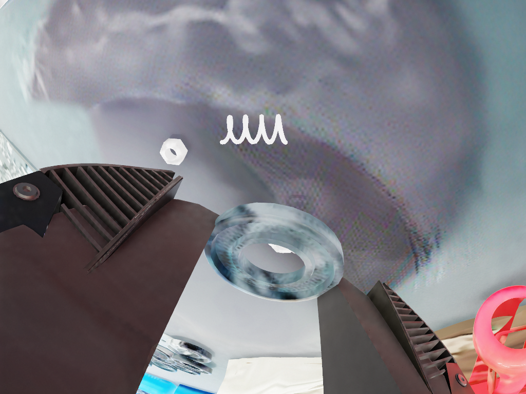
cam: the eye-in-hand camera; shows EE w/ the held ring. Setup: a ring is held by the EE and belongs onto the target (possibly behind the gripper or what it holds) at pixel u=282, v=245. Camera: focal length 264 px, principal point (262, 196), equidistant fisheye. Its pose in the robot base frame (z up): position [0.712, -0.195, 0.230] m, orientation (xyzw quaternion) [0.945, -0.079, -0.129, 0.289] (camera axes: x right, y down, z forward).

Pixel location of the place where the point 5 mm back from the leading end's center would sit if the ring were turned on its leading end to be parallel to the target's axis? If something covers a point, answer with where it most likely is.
(271, 265)
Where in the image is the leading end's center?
(274, 254)
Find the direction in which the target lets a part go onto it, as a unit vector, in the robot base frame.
[0.00, 0.00, -1.00]
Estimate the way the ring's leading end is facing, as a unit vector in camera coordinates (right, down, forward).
[0.22, -0.63, 0.74]
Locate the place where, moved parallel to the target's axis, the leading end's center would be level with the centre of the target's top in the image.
(276, 243)
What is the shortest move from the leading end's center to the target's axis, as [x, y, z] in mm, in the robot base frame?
[2.1, -1.0, 0.0]
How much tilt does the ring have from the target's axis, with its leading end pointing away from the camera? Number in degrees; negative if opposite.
-5
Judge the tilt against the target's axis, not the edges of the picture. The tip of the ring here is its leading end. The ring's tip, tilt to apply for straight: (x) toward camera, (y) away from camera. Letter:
y
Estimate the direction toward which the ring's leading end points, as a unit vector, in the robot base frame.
[0.04, 0.07, -1.00]
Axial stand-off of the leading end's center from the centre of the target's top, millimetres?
5.4 mm
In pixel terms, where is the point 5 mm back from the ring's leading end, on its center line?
(271, 265)
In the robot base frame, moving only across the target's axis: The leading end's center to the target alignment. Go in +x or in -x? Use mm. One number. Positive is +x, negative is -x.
2.1
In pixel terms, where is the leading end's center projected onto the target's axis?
(280, 256)
